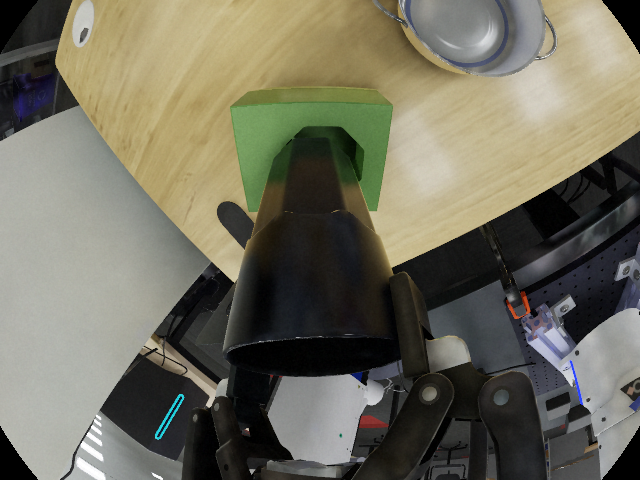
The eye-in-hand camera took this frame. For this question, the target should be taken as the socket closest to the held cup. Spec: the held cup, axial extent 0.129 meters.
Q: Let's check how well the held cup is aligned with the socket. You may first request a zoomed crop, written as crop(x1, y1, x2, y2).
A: crop(50, 70, 440, 460)
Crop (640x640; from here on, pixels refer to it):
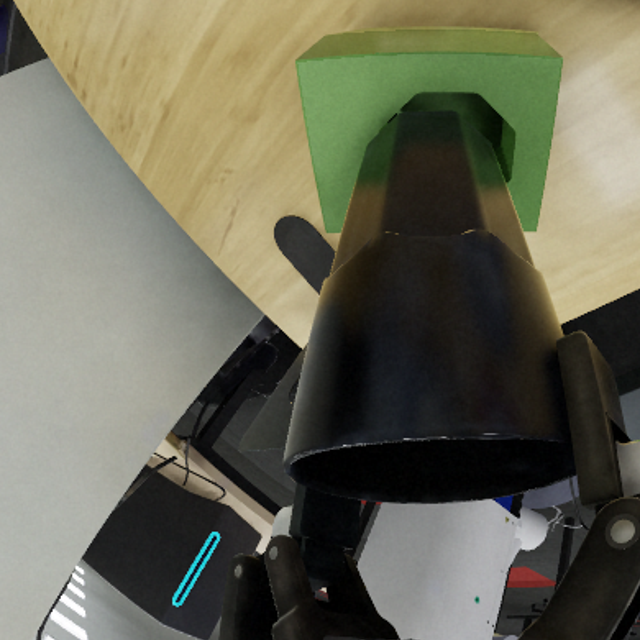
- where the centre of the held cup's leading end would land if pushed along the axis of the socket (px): x=429, y=157
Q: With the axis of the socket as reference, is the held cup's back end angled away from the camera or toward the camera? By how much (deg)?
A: 7° away
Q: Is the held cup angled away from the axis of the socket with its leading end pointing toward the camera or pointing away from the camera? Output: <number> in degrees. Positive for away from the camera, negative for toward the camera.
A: -7
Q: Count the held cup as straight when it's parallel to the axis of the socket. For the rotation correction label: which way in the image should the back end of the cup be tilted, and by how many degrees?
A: Left, 2°
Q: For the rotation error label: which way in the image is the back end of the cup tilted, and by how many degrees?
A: Right, 2°
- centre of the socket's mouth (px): x=447, y=155
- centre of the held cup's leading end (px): x=428, y=162
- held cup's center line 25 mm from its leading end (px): x=430, y=199
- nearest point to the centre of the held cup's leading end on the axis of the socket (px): x=447, y=160
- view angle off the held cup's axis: 35°
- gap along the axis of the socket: 4.5 mm
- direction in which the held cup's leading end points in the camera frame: [-0.05, -0.78, 0.63]
